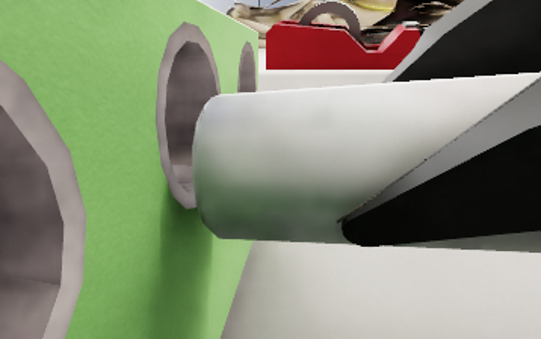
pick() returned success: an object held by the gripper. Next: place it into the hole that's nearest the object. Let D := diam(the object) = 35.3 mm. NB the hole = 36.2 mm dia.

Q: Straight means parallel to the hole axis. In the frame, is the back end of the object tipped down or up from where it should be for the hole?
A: up
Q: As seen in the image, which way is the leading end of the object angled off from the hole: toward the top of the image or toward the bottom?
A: bottom
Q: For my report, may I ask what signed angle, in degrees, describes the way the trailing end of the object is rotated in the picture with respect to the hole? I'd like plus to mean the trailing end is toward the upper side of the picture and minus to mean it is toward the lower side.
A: +4°
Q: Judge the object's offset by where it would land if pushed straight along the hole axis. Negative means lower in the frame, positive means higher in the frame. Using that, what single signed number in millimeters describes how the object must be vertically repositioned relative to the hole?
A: +11 mm
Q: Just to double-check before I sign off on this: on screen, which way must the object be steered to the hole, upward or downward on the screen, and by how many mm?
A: Upward, 11 mm
